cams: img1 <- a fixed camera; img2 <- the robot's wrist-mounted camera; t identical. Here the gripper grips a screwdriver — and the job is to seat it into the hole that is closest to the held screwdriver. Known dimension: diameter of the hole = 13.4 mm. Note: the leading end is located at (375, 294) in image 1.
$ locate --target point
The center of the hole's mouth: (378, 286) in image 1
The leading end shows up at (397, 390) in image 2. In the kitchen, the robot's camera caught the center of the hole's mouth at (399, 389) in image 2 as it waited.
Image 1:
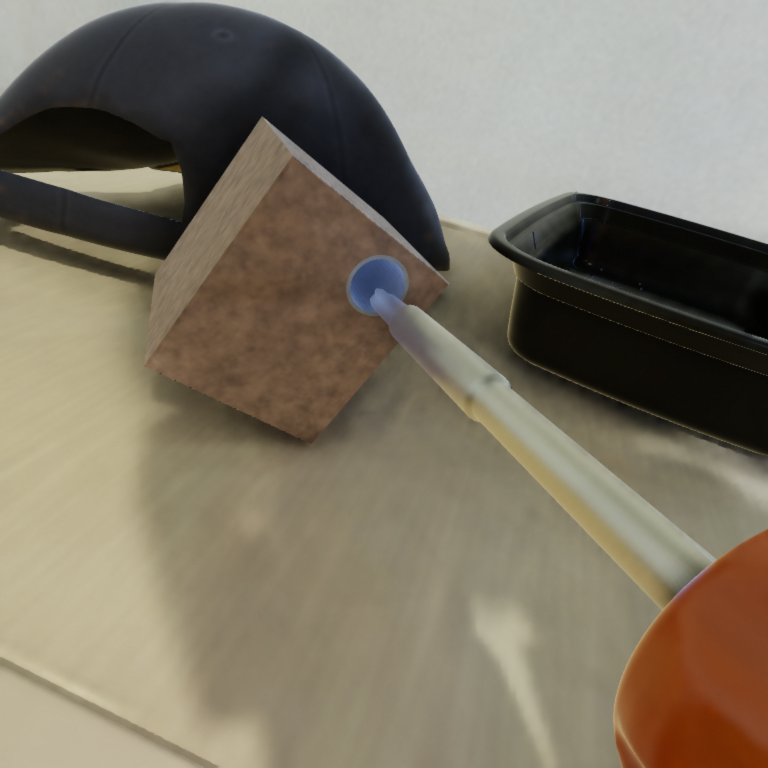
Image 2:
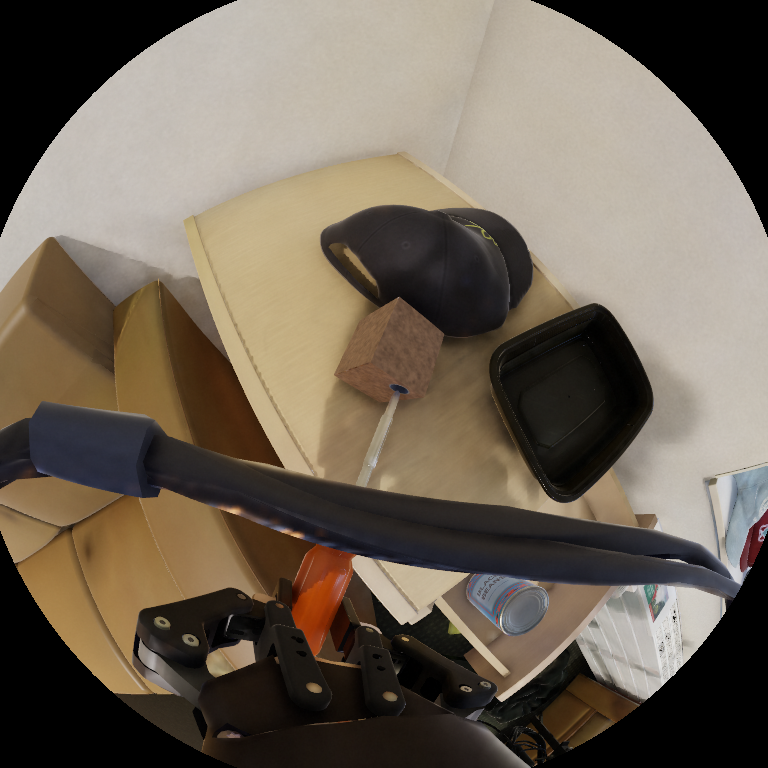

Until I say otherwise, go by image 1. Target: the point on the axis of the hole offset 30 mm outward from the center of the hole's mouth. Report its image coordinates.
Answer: (421, 347)
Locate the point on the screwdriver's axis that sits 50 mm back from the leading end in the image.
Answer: (468, 379)
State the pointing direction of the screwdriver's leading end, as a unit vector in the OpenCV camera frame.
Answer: [-0.30, -0.41, 0.86]
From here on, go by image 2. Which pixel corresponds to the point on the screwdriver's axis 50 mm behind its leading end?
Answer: (372, 456)
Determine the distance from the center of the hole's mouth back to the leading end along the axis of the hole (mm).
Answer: 1 mm
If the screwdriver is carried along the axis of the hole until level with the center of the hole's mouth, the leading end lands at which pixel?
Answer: (398, 389)
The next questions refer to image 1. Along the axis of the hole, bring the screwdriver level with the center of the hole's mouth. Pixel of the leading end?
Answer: (374, 293)
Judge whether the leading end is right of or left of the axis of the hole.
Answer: Left
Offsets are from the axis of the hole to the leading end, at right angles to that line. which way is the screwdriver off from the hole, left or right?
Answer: left
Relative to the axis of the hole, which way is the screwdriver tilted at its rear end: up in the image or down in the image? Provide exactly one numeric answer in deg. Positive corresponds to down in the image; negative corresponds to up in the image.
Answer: -8
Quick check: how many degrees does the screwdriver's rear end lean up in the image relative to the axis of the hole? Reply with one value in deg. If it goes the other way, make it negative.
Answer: 8
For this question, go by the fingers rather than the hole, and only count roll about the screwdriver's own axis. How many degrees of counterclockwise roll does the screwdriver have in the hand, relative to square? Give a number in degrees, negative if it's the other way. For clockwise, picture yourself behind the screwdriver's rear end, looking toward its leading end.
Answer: -9
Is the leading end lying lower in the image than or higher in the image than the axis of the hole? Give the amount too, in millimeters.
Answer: Lower, 2 mm
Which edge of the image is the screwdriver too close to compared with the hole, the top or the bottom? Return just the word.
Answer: bottom
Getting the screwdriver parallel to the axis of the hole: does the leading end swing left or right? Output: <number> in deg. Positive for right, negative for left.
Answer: 1
